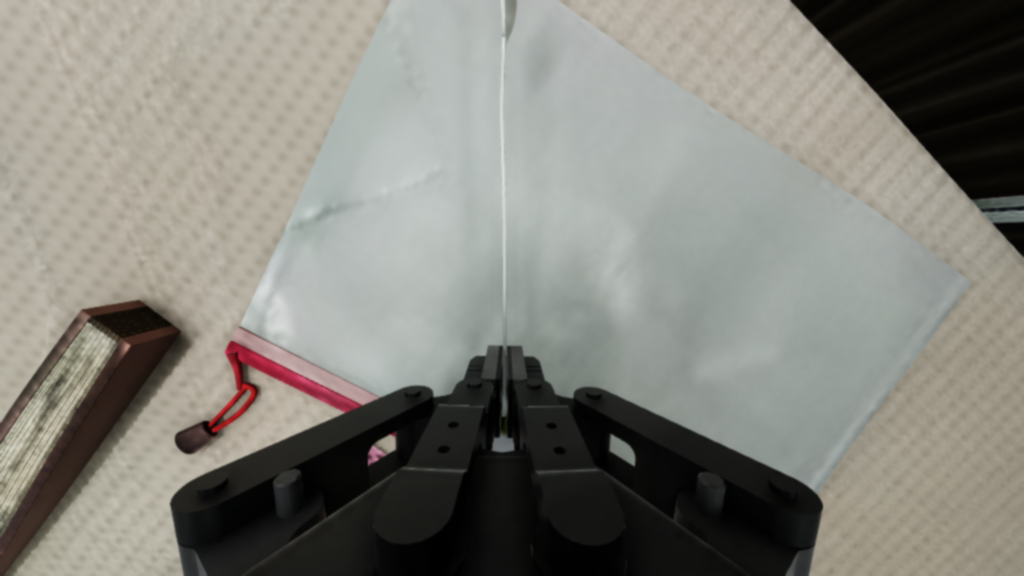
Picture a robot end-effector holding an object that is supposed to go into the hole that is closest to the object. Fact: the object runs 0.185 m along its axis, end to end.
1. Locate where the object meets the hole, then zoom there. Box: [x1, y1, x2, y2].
[440, 290, 590, 440]
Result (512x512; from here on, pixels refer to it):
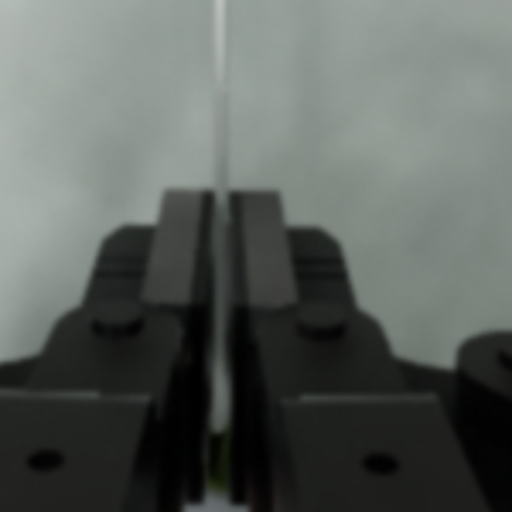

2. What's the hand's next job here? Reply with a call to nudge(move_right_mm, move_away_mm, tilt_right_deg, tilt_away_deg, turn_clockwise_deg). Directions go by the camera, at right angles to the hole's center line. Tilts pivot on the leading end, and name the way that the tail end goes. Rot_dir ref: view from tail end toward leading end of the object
nudge(0.7, -2.4, 14, 4, 0)

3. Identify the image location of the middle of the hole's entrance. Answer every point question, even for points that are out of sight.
[216, 454]

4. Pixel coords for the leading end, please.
[218, 428]

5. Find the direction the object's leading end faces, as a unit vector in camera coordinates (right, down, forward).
[0.00, 0.99, 0.16]

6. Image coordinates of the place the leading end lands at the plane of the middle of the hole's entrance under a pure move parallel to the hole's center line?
[213, 444]

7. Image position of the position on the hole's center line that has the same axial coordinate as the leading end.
[221, 437]
